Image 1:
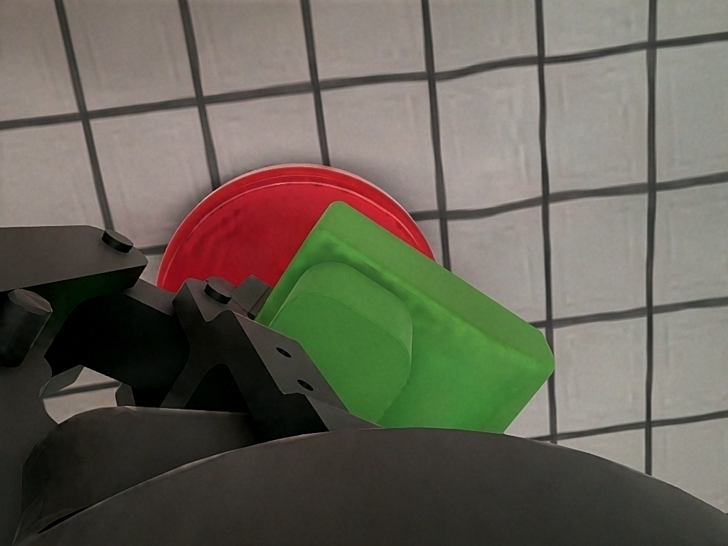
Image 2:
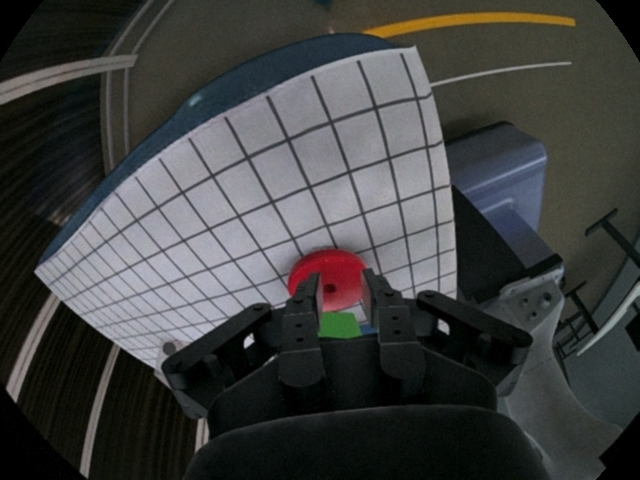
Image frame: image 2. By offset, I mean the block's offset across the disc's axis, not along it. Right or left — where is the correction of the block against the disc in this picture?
Right
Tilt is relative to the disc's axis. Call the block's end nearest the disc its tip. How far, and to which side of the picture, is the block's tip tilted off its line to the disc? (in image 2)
8° to the left
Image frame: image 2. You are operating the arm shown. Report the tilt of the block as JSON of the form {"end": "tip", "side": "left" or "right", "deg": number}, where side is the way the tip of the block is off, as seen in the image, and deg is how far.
{"end": "tip", "side": "left", "deg": 8}
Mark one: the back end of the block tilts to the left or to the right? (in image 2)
right
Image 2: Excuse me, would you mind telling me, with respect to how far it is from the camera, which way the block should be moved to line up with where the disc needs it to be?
Nearer the camera
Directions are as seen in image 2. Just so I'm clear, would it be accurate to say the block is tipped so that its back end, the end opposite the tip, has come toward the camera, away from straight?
Yes
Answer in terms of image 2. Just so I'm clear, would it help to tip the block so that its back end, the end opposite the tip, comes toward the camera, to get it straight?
No
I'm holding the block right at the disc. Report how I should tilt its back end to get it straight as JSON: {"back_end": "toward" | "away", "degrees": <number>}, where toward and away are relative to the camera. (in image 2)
{"back_end": "away", "degrees": 2}
